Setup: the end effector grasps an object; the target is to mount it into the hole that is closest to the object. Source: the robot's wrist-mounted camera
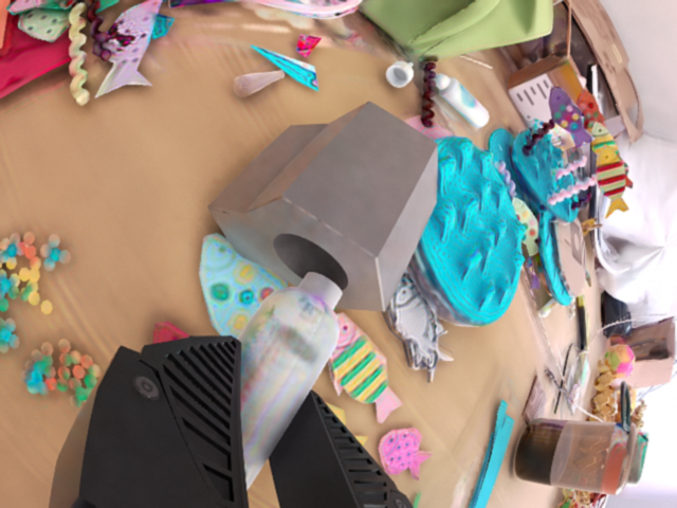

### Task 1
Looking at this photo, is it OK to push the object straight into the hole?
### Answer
Not yet. Tilt the object's rear end 3° to the near side, pivoting on its leading end. Shift the object 8.8 mm left and 4.8 mm to the near side. Then guide it straight in.
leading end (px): x=324, y=284
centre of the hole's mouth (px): x=309, y=264
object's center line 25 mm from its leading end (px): x=288, y=340
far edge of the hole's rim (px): x=301, y=278
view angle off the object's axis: 70°
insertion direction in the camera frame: [0.47, -0.74, 0.48]
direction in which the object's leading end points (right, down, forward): [0.49, -0.76, 0.44]
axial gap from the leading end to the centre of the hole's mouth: 1.5 mm
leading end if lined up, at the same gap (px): x=307, y=267
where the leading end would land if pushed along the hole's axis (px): x=326, y=281
